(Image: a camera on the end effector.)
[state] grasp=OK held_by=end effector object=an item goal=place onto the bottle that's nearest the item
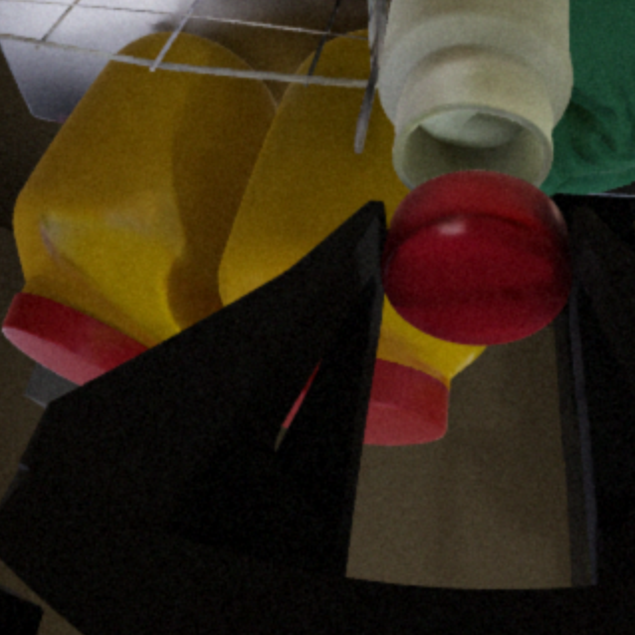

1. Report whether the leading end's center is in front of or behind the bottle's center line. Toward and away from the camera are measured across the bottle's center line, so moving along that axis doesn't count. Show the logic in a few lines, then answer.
Leading end at [478, 244], bottle at [472, 163]
Gap along the axis ≈ 9.2 mm
Pushed straight on, it lands at [478, 209]
Its miss has a component of 45.9 px away from the viewer
Scale that way ≈ 2.89 px/mm
Offset = 45.9 / 2.89 = 15.9 mm
Answer: Behind
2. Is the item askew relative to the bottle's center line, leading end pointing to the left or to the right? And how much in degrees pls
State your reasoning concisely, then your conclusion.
Leading end at [478, 244]
10 mm back along its center line: [476, 275]
If it were straight, that would be at [477, 284]
The difference has a component of 1.1 px to the left
At about 5.01 px/mm, that's 1.1 / 5.01 = 0.2 mm
Its tail end leans asin(0.2 / 10) = 1° that way, so its leading end points to the right
Answer: Right, 1°
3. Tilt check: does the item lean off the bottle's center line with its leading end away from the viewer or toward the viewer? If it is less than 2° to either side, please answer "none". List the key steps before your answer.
Leading end at [478, 244]
10 mm back along its center line: [476, 275]
If it were straight, that would be at [477, 284]
The difference has a component of 6.9 px toward the viewer
At about 2.34 px/mm, that's 6.9 / 2.34 = 2.9 mm
Its tail end leans asin(2.9 / 10) = 17° that way, so its leading end points away from the viewer
Answer: Away
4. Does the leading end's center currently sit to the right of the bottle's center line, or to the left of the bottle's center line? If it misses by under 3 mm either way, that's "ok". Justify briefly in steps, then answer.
Leading end at [478, 244], bottle at [472, 163]
Gap along the axis ≈ 9.2 mm
Pushed straight on, it lands at [478, 209]
Its miss has a component of 7.8 px to the right
Scale that way ≈ 4.7 px/mm
Offset = 7.8 / 4.7 = 1.7 mm
Answer: ok
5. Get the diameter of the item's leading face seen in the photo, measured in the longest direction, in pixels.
179 px
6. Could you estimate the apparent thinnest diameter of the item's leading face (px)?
135 px
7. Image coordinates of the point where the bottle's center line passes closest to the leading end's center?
[470, 199]
